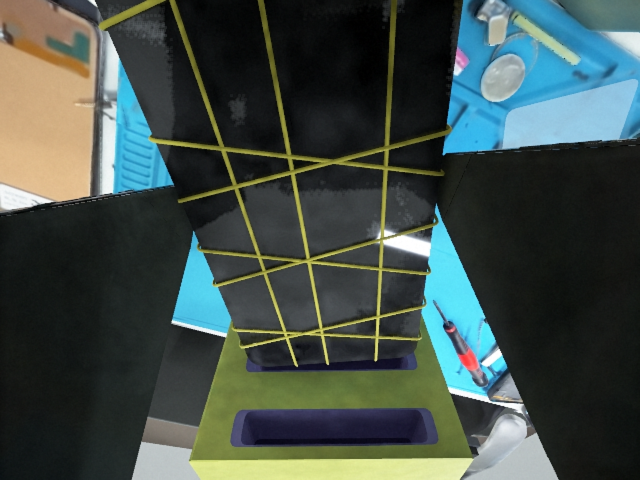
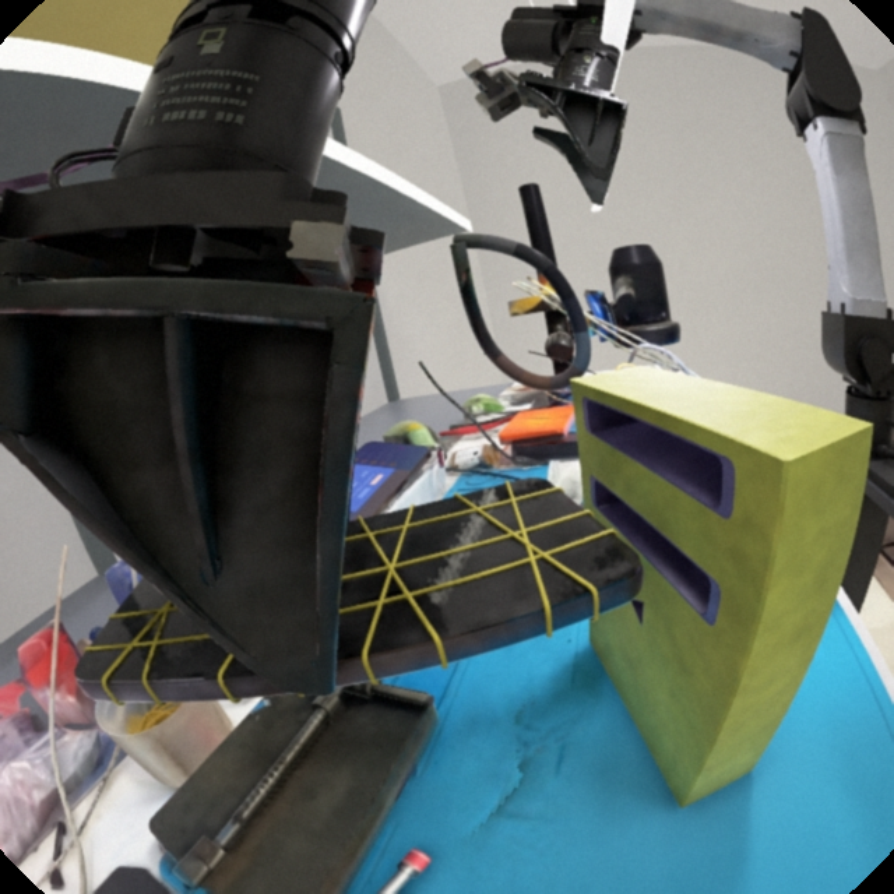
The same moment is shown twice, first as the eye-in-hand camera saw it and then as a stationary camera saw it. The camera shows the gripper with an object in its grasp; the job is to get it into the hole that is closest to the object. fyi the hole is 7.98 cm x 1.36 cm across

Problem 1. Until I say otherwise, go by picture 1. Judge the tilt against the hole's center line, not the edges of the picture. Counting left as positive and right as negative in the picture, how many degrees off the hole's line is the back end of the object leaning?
5°
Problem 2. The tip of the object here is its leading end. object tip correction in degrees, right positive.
-5
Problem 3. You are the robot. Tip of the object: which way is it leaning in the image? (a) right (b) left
a
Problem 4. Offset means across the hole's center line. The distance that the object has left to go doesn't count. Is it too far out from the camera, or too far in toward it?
Too far in toward the camera, 11.4 mm.
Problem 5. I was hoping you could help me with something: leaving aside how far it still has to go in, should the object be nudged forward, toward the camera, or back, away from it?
back
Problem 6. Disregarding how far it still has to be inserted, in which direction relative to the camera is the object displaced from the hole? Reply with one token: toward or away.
toward
